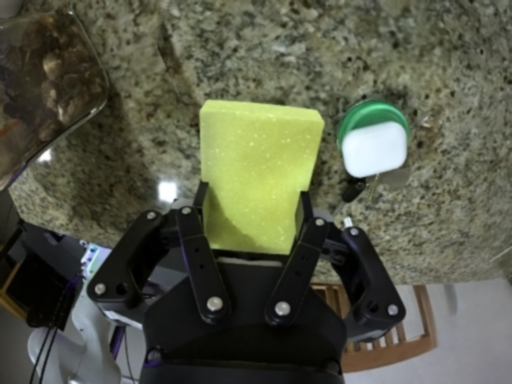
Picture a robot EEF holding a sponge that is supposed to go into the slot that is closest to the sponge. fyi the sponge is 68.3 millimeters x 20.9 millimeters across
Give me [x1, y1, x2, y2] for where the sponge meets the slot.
[80, 60, 380, 360]
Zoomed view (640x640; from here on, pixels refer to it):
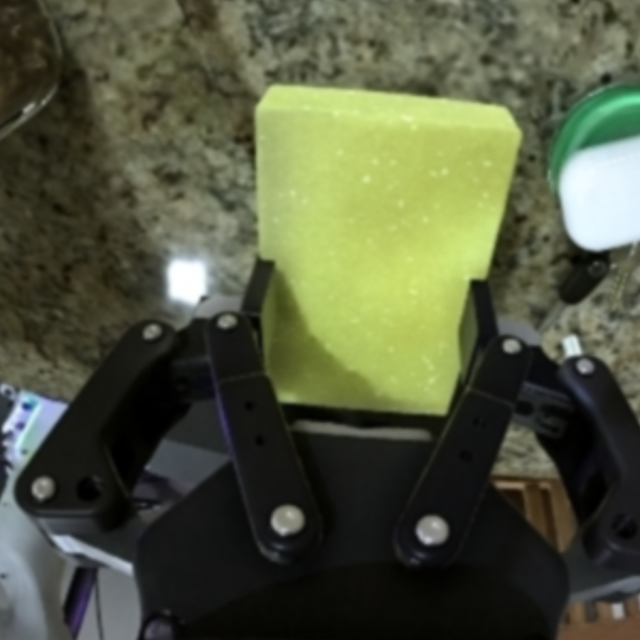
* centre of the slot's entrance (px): [311, 430]
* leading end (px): [359, 391]
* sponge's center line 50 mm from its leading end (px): [370, 292]
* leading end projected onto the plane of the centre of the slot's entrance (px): [340, 442]
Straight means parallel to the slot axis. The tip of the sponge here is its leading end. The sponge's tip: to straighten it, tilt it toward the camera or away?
Toward, by 2°.
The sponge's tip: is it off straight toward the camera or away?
Away, by 2°.
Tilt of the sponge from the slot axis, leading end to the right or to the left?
right
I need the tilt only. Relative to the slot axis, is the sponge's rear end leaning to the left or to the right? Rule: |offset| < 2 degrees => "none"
left
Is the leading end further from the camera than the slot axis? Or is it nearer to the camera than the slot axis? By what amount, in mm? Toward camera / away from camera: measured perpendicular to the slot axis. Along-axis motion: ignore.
nearer, 1 mm
